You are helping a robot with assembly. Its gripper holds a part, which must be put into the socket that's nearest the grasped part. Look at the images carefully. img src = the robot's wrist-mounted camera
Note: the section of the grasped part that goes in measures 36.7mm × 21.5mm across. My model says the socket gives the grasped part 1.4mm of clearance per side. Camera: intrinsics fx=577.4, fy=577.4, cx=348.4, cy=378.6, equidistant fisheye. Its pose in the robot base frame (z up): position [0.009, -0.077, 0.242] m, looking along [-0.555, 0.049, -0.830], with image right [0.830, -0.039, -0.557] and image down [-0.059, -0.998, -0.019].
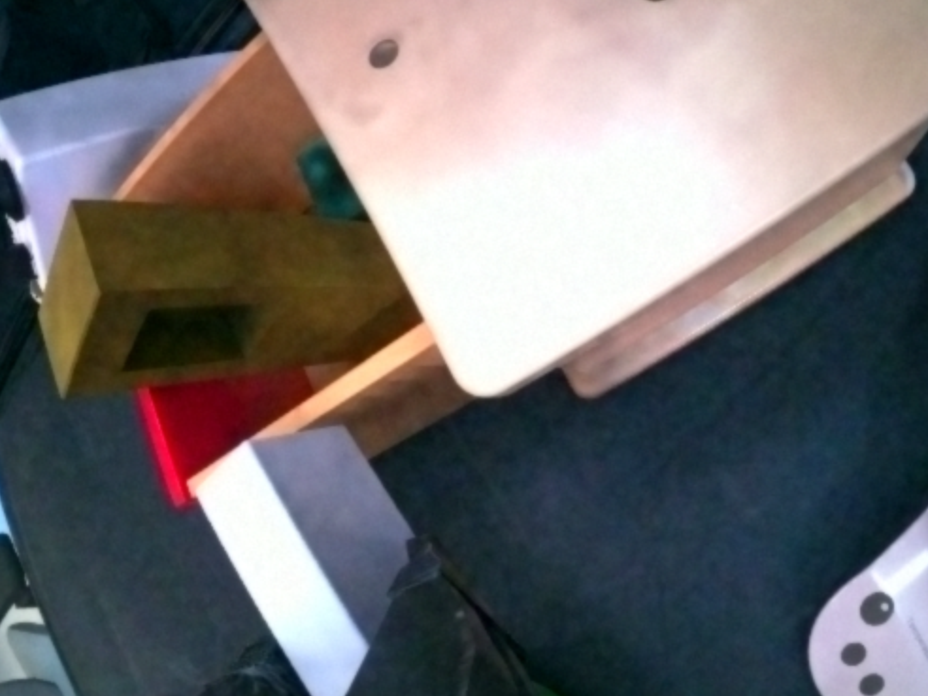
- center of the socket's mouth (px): (204, 336)
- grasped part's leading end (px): (272, 455)
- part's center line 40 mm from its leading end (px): (360, 602)
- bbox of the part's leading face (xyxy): [191, 422, 345, 490]
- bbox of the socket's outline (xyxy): [120, 302, 288, 372]
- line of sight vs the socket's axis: 60°
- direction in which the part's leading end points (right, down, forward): [-0.52, -0.79, 0.32]
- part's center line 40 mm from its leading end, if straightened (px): (351, 607)
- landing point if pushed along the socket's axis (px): (216, 340)
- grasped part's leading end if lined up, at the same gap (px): (260, 454)
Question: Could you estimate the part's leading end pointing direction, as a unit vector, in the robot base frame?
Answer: [-0.56, 0.83, 0.04]
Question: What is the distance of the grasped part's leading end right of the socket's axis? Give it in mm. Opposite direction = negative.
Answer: 2.4
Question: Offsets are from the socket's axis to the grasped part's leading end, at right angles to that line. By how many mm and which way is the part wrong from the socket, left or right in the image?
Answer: 2.4 mm right
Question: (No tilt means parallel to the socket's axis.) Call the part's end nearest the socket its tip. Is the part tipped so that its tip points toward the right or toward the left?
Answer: Its tip points toward the left.
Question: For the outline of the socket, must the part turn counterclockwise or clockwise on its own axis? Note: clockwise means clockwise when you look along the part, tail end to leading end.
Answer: counterclockwise
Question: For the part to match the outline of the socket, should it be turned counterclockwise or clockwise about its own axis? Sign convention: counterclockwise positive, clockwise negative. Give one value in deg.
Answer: 12
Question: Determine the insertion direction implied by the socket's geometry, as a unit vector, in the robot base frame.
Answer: [-0.52, 0.85, 0.00]
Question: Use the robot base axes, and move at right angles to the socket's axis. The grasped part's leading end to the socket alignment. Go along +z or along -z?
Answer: +z
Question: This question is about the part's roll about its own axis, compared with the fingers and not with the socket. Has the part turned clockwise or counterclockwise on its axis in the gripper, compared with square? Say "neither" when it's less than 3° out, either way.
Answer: counterclockwise
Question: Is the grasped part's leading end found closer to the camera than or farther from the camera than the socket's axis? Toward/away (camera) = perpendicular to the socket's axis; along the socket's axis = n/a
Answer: farther
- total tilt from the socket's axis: 3°
